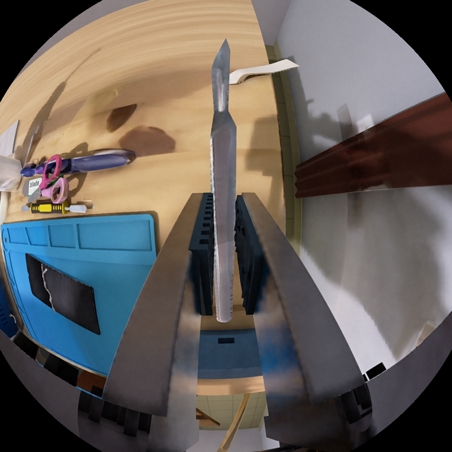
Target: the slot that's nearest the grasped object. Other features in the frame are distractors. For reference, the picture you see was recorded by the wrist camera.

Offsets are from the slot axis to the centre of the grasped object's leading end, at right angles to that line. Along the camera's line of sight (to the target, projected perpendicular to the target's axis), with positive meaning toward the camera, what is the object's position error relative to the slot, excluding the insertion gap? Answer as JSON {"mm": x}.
{"mm": 1.7}

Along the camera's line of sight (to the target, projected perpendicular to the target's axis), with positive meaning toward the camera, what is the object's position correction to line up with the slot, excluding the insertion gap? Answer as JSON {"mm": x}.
{"mm": -1.7}

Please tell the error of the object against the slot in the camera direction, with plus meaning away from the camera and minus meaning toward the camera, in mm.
-1.7 mm

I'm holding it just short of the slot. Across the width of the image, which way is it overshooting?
To the left.

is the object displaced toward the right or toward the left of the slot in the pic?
toward the left

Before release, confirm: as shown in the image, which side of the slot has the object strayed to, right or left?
Left

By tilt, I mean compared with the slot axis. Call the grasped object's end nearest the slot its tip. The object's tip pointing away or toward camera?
toward

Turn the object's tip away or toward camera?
away
